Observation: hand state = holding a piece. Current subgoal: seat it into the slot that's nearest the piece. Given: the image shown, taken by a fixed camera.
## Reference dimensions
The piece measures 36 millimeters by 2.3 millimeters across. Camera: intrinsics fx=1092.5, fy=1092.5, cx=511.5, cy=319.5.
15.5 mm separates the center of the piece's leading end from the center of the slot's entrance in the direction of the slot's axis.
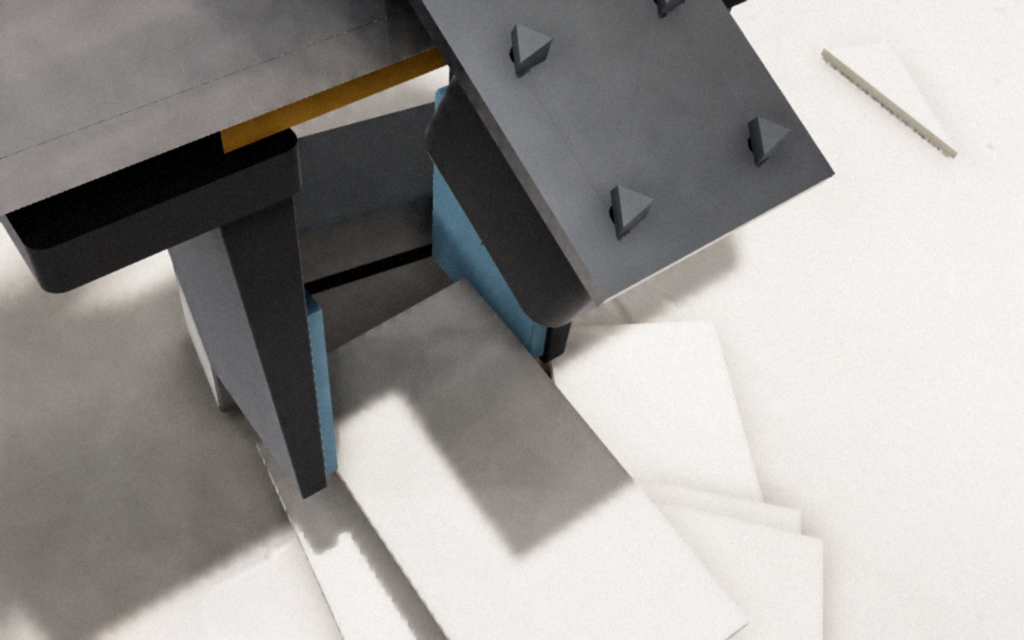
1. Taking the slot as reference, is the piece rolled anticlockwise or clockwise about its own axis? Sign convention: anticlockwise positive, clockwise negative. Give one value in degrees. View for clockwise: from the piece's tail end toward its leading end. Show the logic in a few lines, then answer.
Across its leading end, its midline runs from (279, 384) to (466, 280)
Matched to the slot, that would run from (277, 378) to (466, 287)
So it's rolled about 6° anticlockwise
Answer: 6
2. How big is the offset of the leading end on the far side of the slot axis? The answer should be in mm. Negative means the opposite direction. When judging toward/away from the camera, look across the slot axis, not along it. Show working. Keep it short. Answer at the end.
Leading end at (376, 330), slot at (355, 274)
Gap along the axis ≈ 15.5 mm
Pushed straight in, it lands at (341, 262)
Its miss has a component of 16.5 px nearer to the camera
Scale that way ≈ 3.33 px/mm
Offset = 16.5 / 3.33 = 5.0 mm
Answer: -5.0
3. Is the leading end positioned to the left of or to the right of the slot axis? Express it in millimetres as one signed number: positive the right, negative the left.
-1.3
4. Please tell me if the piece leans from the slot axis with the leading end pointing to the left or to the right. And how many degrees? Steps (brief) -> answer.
Leading end at (376, 330)
50 mm back along its center line: (553, 570)
If it were straight, that would be at (511, 594)
The difference has a component of 49.4 px to the right
At about 6.96 px/mm, that's 49.4 / 6.96 = 7.1 mm
Its tail end leans asin(7.1 / 50) = 8° that way, so its leading end points to the left
Answer: 8° left
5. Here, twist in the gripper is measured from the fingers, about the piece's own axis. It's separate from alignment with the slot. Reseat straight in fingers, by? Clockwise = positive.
+6°
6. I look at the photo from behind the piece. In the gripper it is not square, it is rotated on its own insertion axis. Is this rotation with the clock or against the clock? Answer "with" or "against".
against
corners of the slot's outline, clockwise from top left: (252, 300), (452, 237), (450, 249), (253, 312)
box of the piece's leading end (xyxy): [278, 276, 466, 388]
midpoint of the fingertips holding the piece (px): (390, 355)
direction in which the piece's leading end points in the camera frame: [-0.57, -0.69, 0.44]
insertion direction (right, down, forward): [-0.45, -0.75, 0.48]
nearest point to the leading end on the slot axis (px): (390, 340)
